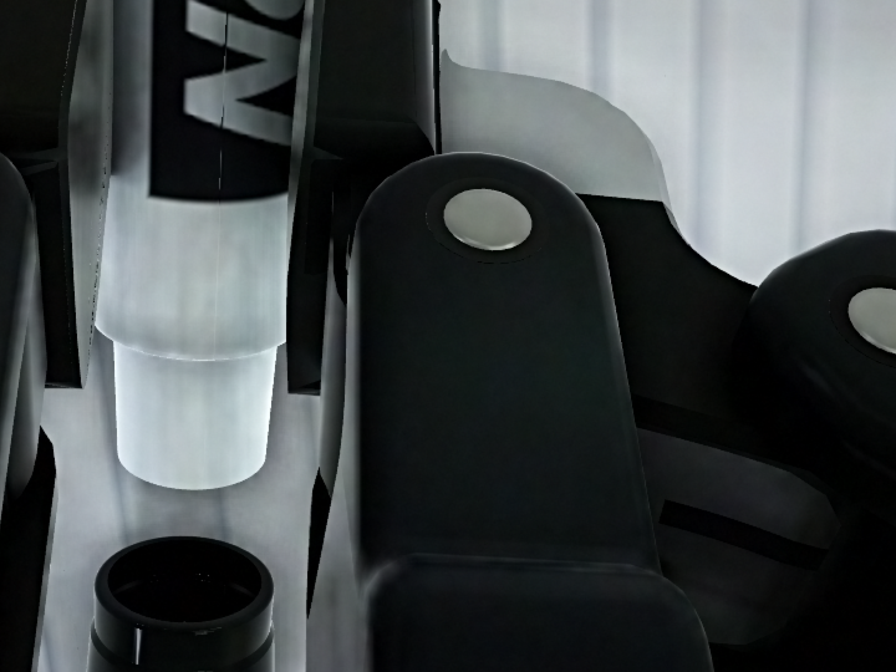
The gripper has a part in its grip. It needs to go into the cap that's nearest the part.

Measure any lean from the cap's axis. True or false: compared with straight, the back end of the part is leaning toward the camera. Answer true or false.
true
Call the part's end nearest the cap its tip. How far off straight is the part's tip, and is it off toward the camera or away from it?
2°, away from the camera
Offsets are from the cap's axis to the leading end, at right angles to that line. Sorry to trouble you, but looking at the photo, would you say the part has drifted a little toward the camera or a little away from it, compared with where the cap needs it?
toward
